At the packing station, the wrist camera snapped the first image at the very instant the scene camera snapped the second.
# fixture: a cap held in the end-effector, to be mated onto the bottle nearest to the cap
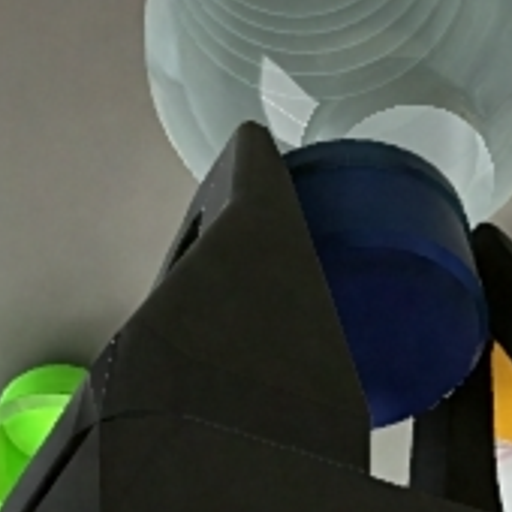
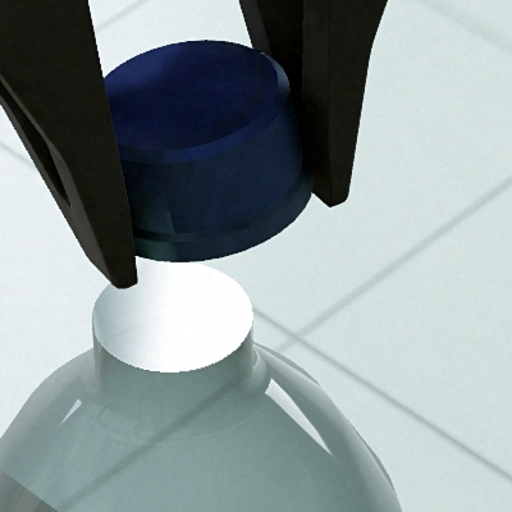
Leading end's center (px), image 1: [342, 248]
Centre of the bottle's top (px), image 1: [410, 186]
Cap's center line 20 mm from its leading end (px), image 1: [359, 344]
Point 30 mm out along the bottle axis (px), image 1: [445, 276]
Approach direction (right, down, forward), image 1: [-0.14, -0.39, 0.91]
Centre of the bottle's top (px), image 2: [172, 316]
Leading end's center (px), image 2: [205, 195]
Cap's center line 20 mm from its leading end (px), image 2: [183, 94]
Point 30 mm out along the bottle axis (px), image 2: [167, 177]
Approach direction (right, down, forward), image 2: [-0.03, 0.73, 0.68]
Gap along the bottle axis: 16.6 mm
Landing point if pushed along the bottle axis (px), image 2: [207, 271]
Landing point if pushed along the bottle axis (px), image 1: [331, 200]

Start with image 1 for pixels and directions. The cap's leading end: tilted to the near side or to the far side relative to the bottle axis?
Near side

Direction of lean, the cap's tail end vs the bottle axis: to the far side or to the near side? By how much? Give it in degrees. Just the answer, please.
Far side, 11°

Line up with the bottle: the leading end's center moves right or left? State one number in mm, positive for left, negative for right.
-11.9

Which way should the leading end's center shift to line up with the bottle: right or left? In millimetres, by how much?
Right, 11.9 mm
